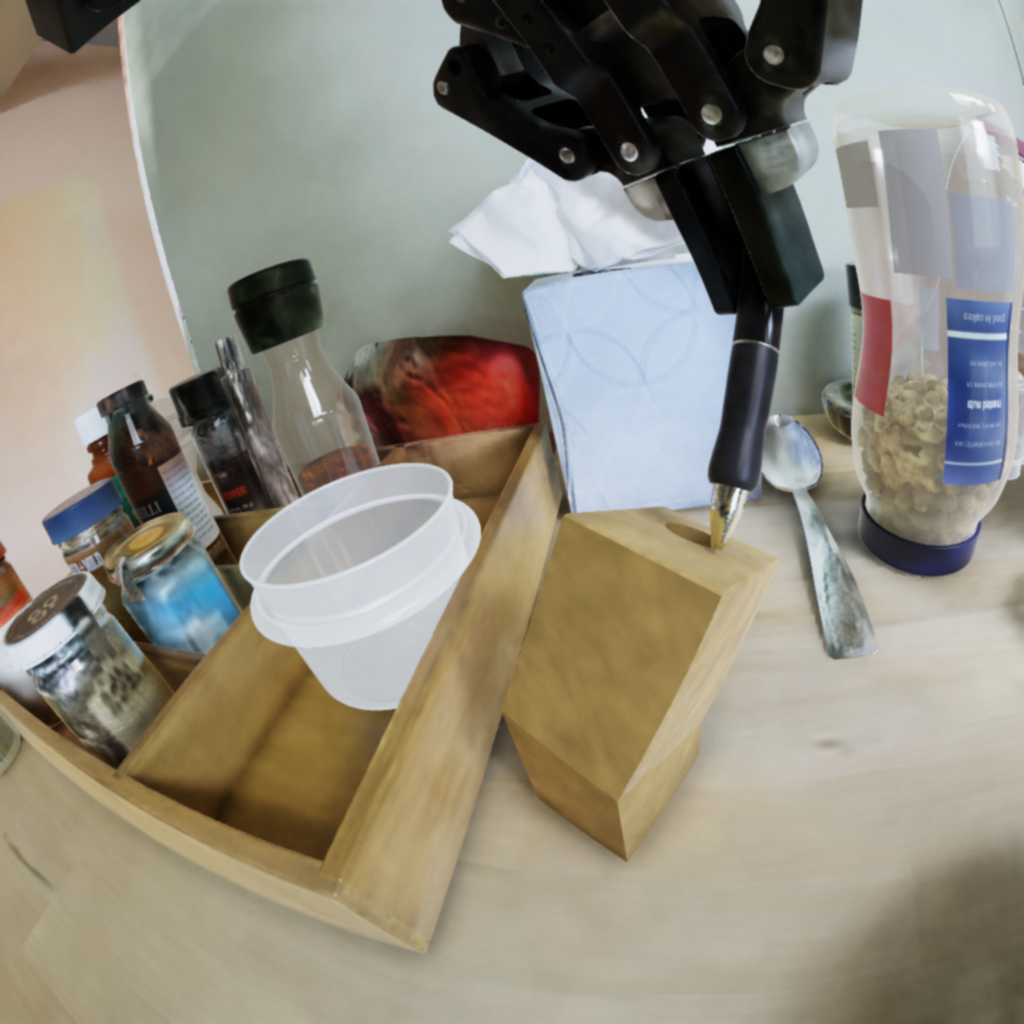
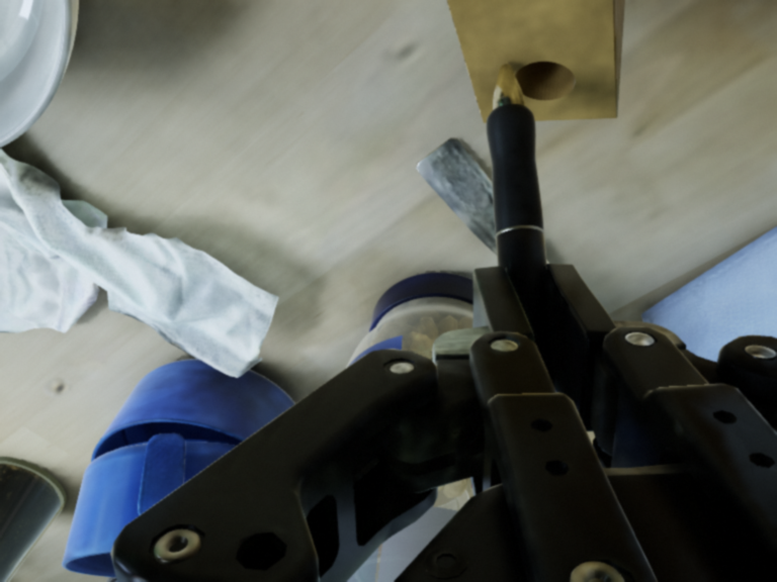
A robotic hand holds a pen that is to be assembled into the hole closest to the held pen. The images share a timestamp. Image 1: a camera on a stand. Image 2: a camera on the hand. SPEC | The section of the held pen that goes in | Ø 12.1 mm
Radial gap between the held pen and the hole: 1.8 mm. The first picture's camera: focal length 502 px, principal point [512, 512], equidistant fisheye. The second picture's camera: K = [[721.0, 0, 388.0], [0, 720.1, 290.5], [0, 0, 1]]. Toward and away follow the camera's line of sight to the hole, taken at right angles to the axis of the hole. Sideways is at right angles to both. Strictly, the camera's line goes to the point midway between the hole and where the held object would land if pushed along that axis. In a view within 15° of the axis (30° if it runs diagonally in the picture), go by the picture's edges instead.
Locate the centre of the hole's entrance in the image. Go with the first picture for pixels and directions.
[694, 535]
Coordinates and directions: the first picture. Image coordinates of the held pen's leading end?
[716, 548]
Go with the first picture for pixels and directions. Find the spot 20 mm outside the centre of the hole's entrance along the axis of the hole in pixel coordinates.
[721, 458]
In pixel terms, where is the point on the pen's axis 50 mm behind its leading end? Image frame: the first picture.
[757, 336]
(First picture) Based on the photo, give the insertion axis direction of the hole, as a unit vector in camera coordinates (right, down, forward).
[-0.25, 0.93, 0.28]
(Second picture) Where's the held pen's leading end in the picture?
[505, 66]
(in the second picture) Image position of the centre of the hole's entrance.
[544, 81]
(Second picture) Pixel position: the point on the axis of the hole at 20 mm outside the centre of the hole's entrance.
[537, 146]
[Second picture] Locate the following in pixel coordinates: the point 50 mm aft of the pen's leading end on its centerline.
[521, 249]
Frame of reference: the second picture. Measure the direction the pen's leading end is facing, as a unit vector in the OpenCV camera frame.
[-0.02, -0.95, 0.30]
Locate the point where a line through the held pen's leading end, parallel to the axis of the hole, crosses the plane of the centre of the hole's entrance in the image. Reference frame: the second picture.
[506, 62]
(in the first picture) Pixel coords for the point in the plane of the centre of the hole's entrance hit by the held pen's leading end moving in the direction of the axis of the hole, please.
[714, 553]
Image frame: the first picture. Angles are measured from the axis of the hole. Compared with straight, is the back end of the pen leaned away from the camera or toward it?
Away from the camera
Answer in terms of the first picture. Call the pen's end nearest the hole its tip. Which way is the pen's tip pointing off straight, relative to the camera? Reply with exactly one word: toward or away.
toward
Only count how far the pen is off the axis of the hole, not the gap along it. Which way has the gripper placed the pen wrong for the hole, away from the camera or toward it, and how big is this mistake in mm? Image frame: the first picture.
Toward the camera, 10.4 mm.
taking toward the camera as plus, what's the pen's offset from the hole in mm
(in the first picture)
+10.4 mm
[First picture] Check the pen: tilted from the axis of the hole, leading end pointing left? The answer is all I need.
no
